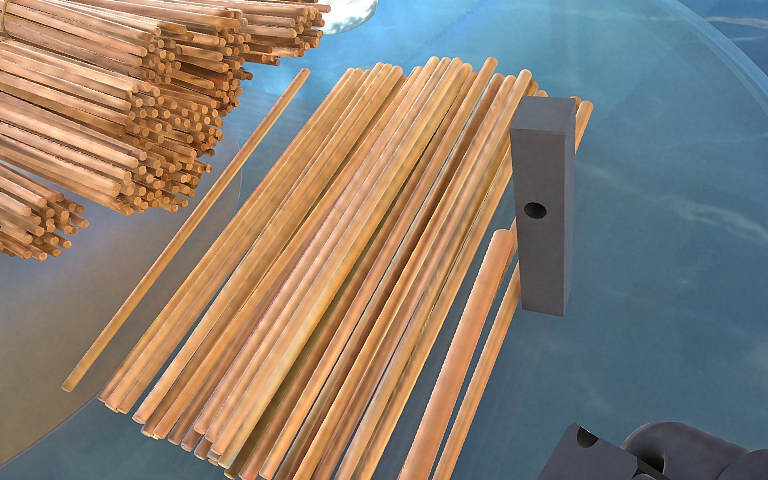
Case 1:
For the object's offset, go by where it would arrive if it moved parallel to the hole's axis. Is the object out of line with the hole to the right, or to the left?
left
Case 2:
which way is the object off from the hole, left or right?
left
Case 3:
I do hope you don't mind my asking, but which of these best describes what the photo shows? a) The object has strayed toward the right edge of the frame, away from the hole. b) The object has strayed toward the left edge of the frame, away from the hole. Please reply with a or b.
b
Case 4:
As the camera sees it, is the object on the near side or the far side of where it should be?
the far side
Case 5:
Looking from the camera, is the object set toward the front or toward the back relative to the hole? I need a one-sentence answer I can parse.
It is set toward the back.
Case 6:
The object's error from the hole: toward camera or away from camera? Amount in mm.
Away from camera, 2 mm.
